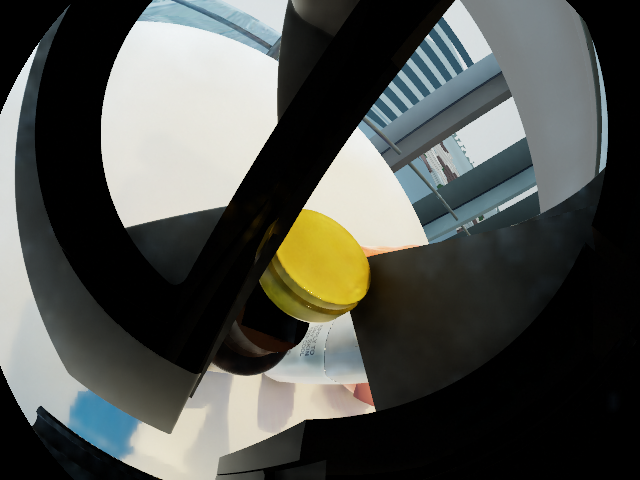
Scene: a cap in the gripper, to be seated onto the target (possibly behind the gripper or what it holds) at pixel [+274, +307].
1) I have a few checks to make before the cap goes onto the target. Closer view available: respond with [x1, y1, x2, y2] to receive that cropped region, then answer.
[220, 210, 430, 420]
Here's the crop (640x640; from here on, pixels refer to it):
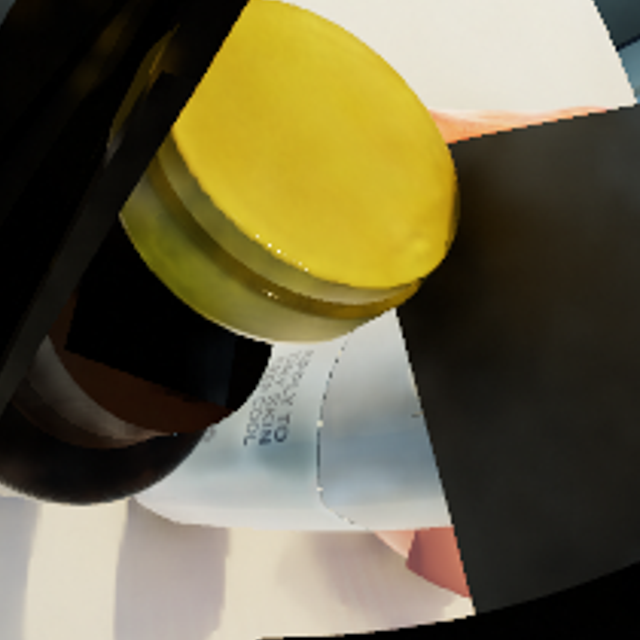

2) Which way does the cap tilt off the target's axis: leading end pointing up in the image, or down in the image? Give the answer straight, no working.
down

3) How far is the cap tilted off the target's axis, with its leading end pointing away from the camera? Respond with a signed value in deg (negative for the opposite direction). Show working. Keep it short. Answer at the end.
Leading end at (263, 190)
10 mm back along its center line: (307, 145)
If it were straight, that would be at (318, 160)
The difference has a component of 1.0 px closer to the camera
At about 5.79 px/mm, that's 1.0 / 5.79 = 0.2 mm
Its tail end leans asin(0.2 / 10) = 1° that way, so its leading end points farther from the camera
Answer: 1

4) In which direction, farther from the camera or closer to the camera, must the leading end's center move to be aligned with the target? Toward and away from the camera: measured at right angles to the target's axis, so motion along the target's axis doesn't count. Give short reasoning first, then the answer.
Leading end at (263, 190), target at (167, 296)
Gap along the axis ≈ 7.3 mm
Pushed straight on, it lands at (229, 209)
Its miss has a component of 94.1 px farther from the camera
Scale that way ≈ 6.44 px/mm
Offset = 94.1 / 6.44 = 14.6 mm
Answer: closer
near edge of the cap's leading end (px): (136, 249)
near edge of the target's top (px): (54, 353)
